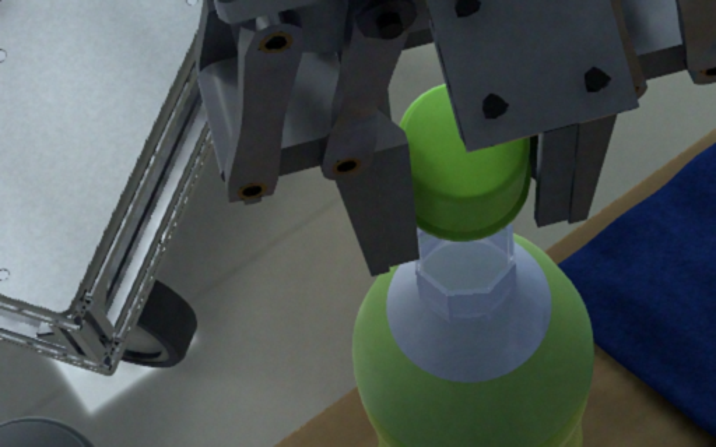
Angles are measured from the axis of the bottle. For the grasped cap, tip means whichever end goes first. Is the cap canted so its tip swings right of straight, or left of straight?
Left

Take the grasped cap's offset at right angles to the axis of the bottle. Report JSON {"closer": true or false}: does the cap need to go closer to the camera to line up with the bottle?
{"closer": true}

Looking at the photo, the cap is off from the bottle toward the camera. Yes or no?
No

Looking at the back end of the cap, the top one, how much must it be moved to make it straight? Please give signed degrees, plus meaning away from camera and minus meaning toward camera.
+6°

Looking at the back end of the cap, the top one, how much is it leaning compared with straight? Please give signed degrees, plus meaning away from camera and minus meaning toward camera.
-6°
